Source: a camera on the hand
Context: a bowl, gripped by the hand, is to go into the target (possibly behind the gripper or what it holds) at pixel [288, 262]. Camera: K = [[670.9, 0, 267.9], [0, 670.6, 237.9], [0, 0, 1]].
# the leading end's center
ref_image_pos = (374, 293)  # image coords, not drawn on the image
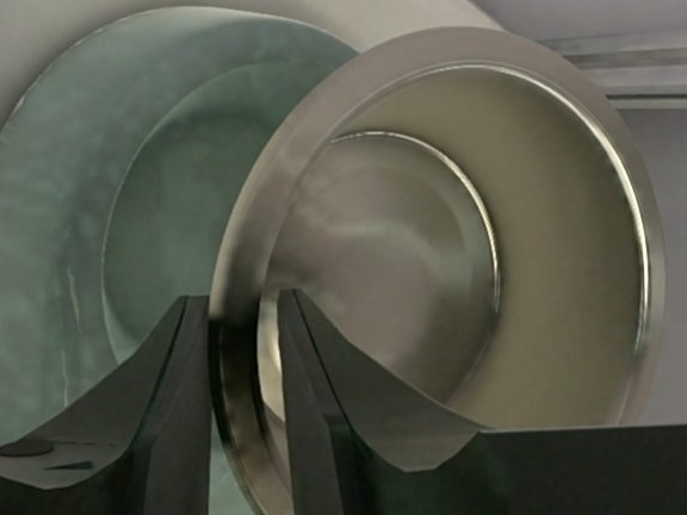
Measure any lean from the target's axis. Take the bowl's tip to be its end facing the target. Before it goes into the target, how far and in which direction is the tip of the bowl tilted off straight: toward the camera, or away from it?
12° away from the camera

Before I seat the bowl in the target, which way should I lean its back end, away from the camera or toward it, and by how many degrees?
Away from the camera, by 12 degrees.

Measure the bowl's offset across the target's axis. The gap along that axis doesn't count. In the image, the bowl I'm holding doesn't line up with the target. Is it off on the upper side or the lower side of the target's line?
lower

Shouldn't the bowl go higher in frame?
Yes

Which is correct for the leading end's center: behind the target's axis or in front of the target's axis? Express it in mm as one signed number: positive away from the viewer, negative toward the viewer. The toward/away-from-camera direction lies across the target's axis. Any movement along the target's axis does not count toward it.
9.6

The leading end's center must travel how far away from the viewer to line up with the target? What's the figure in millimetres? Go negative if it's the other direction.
-9.6

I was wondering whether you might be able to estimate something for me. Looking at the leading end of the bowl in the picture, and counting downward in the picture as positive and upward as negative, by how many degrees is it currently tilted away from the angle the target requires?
+2°

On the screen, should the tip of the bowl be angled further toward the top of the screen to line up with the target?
Yes
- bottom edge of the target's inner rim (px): (230, 453)
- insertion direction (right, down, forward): [-0.59, -0.16, 0.79]
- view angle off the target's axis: 40°
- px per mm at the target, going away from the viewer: 2.4
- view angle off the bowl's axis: 35°
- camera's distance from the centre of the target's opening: 21.2 cm
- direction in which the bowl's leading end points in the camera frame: [-0.43, -0.07, 0.90]
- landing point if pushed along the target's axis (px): (309, 273)
